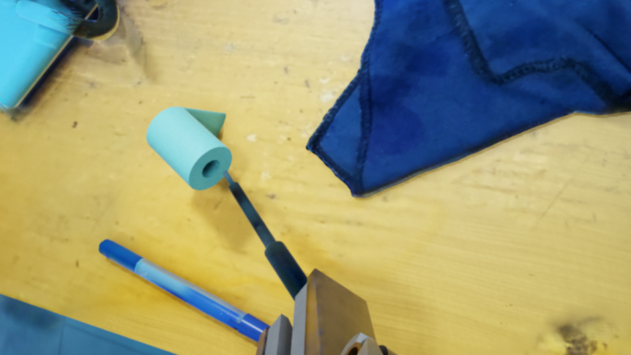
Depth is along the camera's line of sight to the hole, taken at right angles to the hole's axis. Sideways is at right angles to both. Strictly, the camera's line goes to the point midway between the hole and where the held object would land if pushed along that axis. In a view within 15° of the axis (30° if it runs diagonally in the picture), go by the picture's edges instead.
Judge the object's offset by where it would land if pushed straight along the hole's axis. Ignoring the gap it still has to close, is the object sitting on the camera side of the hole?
Yes

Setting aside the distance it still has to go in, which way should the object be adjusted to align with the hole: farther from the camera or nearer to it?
Farther

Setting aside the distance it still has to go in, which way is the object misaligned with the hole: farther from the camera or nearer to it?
Nearer

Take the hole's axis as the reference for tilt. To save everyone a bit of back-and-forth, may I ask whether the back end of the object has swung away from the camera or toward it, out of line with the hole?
Toward

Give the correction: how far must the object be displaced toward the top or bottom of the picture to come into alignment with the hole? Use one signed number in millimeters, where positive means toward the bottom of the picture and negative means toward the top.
+3 mm

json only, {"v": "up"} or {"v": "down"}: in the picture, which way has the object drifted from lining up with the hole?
{"v": "up"}

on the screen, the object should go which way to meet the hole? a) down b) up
a

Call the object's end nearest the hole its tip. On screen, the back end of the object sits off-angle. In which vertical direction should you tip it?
Up

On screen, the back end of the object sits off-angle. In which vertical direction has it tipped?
Down

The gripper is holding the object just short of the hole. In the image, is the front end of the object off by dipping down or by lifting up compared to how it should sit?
up
